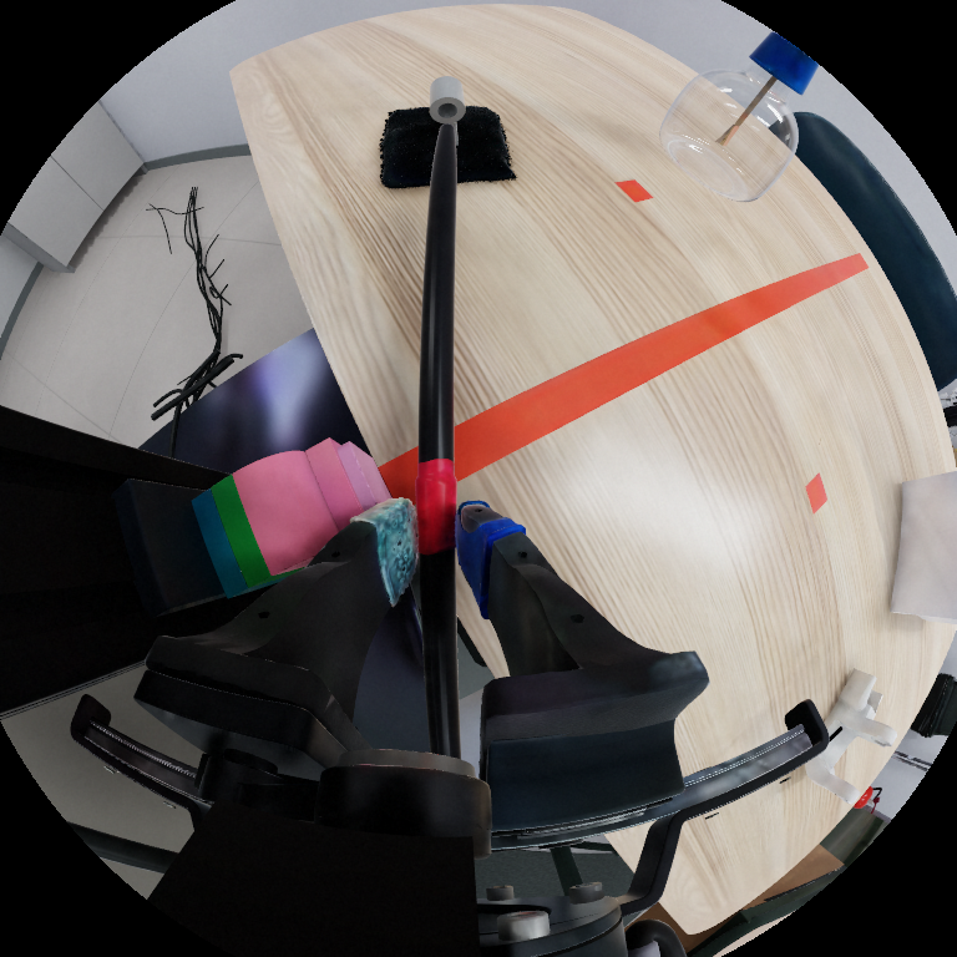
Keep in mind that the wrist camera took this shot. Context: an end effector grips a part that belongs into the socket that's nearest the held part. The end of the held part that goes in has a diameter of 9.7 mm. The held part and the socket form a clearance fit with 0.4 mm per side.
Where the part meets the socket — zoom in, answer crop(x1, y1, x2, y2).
crop(390, 60, 520, 190)
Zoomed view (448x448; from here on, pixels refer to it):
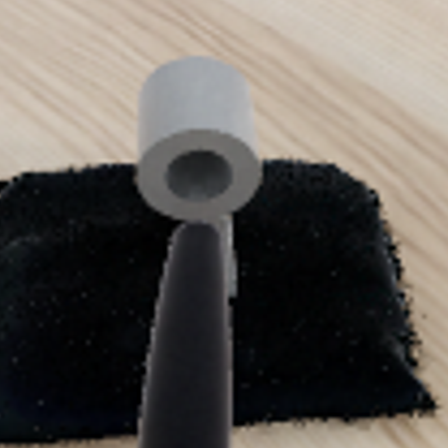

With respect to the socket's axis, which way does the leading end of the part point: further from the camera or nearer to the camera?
Nearer

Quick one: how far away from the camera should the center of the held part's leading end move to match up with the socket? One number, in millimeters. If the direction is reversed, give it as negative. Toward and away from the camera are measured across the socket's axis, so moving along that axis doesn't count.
0

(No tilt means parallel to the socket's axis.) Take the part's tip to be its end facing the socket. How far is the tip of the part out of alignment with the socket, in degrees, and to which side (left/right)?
4 degrees, right

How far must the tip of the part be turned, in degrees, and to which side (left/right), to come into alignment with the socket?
4 degrees, left
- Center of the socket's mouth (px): [198, 175]
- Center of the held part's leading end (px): [198, 232]
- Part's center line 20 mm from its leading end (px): [192, 301]
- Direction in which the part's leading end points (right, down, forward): [-0.01, -1.00, 0.04]
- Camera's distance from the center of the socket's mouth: 23.7 cm
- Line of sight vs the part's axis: 33 degrees
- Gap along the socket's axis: 21 mm
